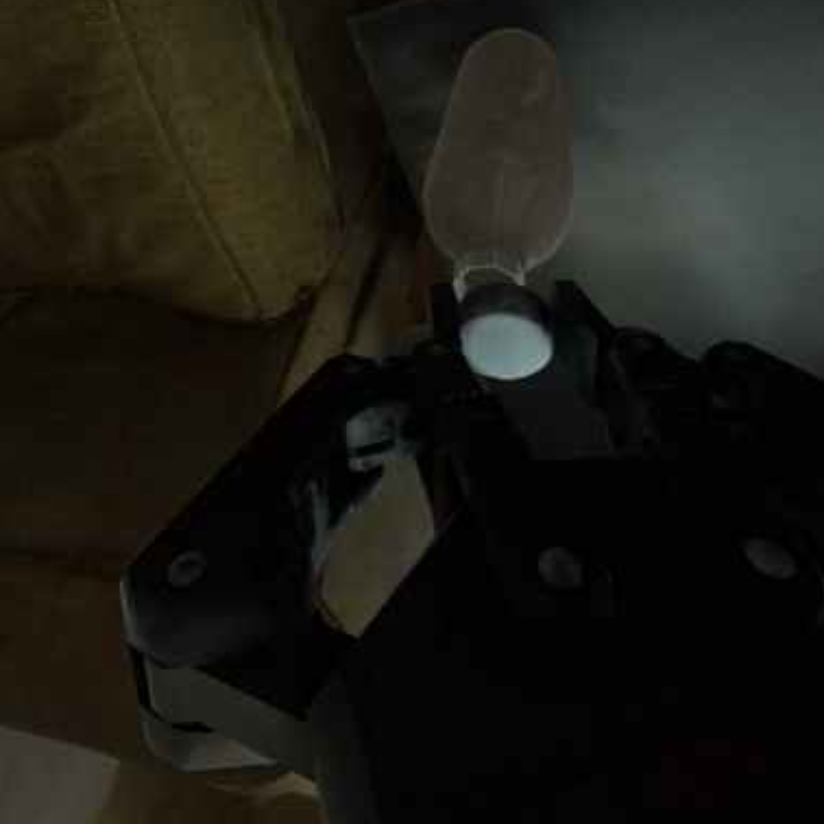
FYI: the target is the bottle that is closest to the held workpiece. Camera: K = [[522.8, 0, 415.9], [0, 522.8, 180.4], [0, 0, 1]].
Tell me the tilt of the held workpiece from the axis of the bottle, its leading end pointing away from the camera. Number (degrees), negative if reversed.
2.7
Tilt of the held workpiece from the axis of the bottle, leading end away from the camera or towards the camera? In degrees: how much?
away, 2.7°
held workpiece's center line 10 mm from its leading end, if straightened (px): (502, 341)
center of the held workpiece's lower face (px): (503, 316)
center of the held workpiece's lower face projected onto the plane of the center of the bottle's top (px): (504, 290)
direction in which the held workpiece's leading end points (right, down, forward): [0.17, -0.51, 0.85]
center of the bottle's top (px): (488, 290)
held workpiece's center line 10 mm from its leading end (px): (502, 340)
